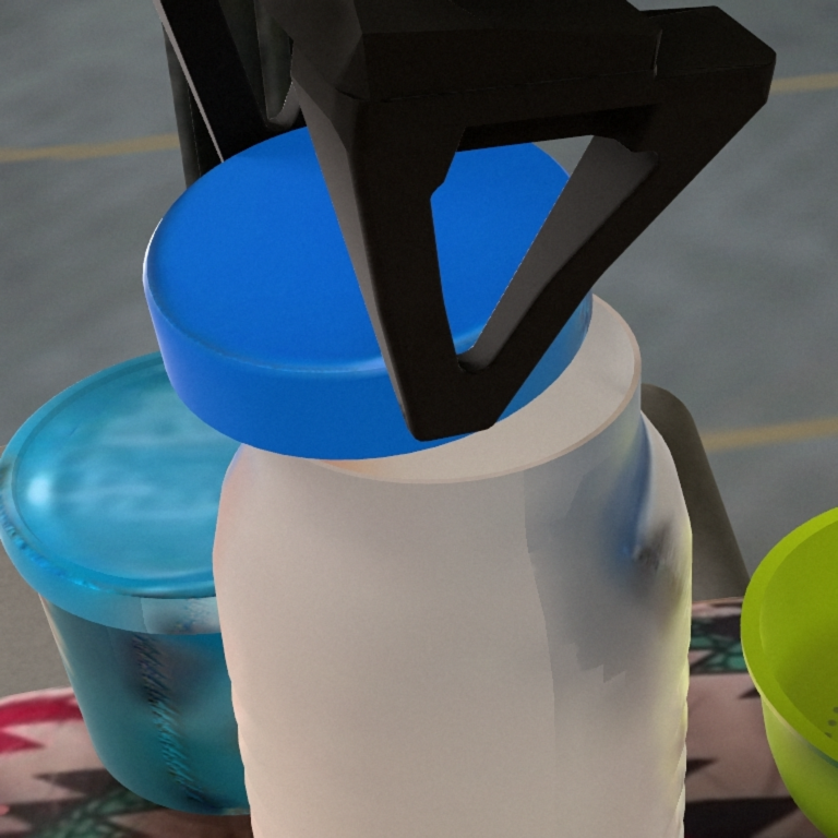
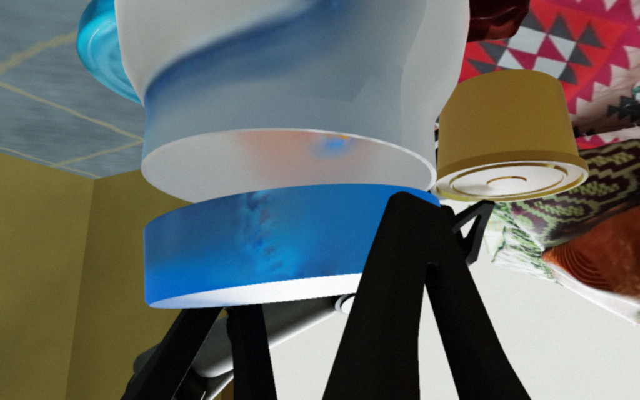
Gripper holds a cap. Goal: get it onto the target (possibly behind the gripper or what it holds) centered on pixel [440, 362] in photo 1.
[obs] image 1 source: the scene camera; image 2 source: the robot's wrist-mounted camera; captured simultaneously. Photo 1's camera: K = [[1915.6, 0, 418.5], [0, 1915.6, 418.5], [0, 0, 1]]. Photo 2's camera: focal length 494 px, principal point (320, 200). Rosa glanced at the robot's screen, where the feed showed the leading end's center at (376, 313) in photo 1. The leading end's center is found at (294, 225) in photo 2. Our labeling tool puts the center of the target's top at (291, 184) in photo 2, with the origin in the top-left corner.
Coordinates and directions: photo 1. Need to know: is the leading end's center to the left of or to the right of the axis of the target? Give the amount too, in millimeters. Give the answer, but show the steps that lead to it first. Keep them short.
Leading end at (376, 313), target at (440, 362)
Gap along the axis ≈ 8.1 mm
Pushed straight on, it lands at (379, 350)
Its miss has a component of 59.9 px to the left
Scale that way ≈ 5.51 px/mm
Offset = 59.9 / 5.51 = 10.9 mm
So: Left, 10.9 mm
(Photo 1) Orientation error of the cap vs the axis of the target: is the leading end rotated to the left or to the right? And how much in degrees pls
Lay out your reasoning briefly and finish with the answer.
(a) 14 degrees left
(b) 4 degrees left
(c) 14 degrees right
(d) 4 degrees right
Leading end at (376, 313)
10 mm back along its center line: (368, 268)
If it were straight, that would be at (372, 265)
The difference has a component of 4.0 px to the left
At about 5.65 px/mm, that's 4.0 / 5.65 = 0.7 mm
Its back end leans asin(0.7 / 10) = 4° that way, so its leading end points to the right
So: d
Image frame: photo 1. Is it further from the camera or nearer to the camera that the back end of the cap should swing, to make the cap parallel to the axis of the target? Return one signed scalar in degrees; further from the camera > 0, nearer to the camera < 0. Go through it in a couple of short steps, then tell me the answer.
Leading end at (376, 313)
10 mm back along its center line: (368, 268)
If it were straight, that would be at (372, 265)
The difference has a component of 2.8 px nearer to the camera
At about 2.88 px/mm, that's 2.8 / 2.88 = 1.0 mm
Its back end leans asin(1.0 / 10) = 6° that way, so its leading end points further from the camera
So: +6
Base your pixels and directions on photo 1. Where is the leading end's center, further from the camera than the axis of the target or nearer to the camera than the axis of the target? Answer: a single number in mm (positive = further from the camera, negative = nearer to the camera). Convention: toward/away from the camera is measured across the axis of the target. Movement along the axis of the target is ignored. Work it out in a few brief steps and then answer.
Photo 1: leading end at (376, 313), target at (440, 362)
Photo 2: leading end at (294, 225), target at (291, 184)
Let g be the gap along the axis, d the offset away from photo 1's camera, and s the offset to the right in photo 1
s ≈ -10.9 mm
In photo 1 it looks 9.7 mm out along the axis: 0.83 g + 0.55 d + 0.01 s = 9.7
In photo 2 it looks 1.3 mm across the axis (right is positive): -0.84 d - 0.54 s = 1.3
Solving: g = 8.2 mm, d = 5.5 mm
So: +5.5
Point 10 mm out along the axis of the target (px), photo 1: (437, 316)
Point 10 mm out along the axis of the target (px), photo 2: (290, 222)
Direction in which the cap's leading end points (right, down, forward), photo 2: [-0.11, -0.96, 0.24]
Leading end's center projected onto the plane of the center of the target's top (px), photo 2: (295, 196)
